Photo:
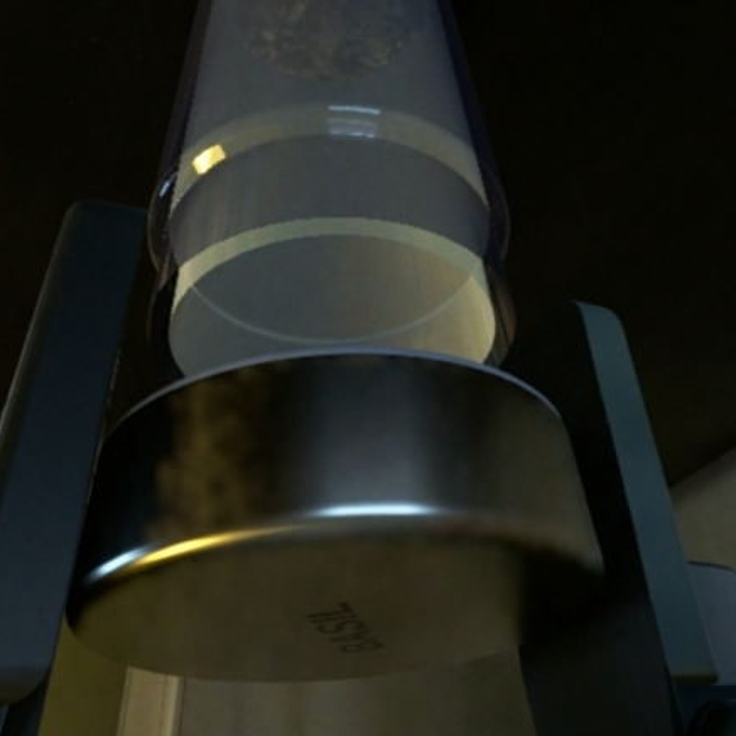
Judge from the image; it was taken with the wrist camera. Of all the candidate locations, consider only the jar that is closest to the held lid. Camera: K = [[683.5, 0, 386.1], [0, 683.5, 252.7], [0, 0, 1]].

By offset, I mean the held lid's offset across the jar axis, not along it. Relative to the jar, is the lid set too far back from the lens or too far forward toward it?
Too far back from the lens, 2 mm.
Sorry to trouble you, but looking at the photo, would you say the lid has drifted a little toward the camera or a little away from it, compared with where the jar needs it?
away
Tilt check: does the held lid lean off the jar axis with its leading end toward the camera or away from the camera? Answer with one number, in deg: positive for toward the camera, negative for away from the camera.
0.5
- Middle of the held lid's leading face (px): (339, 473)
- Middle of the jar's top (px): (333, 264)
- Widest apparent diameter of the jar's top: 354 px
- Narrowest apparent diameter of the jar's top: 238 px
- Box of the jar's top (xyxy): [150, 122, 504, 361]
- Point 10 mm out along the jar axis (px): (335, 331)
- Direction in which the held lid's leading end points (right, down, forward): [-0.08, -0.74, 0.67]
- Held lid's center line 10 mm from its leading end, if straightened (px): (342, 580)
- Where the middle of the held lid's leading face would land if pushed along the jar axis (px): (334, 276)
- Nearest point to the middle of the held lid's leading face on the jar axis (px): (338, 463)
